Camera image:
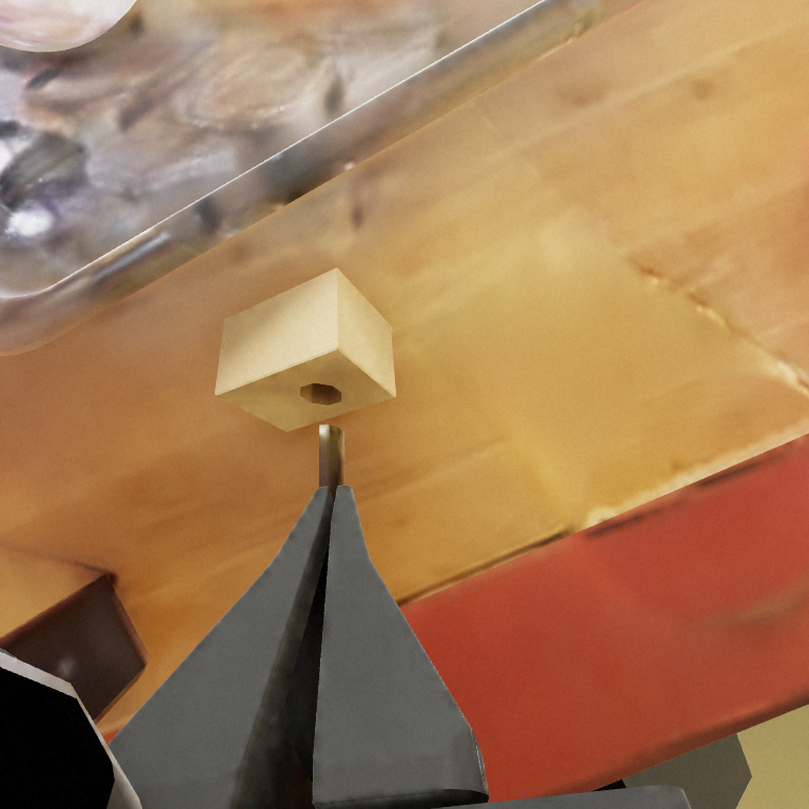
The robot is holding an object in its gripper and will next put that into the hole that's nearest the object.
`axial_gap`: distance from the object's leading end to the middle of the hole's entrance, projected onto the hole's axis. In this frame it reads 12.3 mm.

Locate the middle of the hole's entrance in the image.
(321, 394)
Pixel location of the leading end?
(331, 428)
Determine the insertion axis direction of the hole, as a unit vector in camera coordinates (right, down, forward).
[-0.07, -0.88, 0.47]
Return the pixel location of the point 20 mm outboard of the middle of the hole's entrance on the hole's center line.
(321, 452)
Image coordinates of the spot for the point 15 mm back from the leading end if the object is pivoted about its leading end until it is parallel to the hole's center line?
(332, 475)
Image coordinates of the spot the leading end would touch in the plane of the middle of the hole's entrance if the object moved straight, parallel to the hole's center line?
(331, 394)
